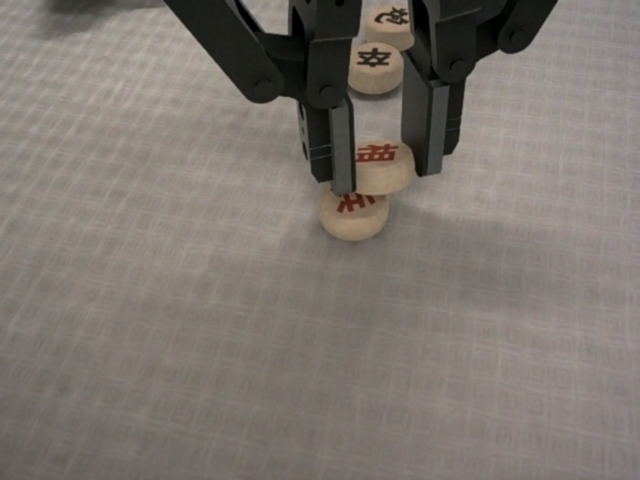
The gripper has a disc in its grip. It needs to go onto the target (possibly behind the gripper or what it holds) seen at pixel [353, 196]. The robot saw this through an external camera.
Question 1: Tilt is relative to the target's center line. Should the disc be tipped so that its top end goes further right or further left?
right

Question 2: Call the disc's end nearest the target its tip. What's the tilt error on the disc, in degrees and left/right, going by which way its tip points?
5° right

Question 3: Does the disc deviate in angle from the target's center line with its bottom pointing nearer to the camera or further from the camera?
Nearer

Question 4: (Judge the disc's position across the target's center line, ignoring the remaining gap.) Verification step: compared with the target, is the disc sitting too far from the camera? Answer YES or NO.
YES

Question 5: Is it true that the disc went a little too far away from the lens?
Yes
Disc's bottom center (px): (379, 181)
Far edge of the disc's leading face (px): (379, 166)
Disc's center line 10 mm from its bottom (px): (377, 154)
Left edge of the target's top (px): (319, 197)
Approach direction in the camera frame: [0.06, 0.67, 0.74]
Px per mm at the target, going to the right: 2.9
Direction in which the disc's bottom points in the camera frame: [0.13, 0.86, 0.49]
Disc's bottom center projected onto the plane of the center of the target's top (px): (379, 191)
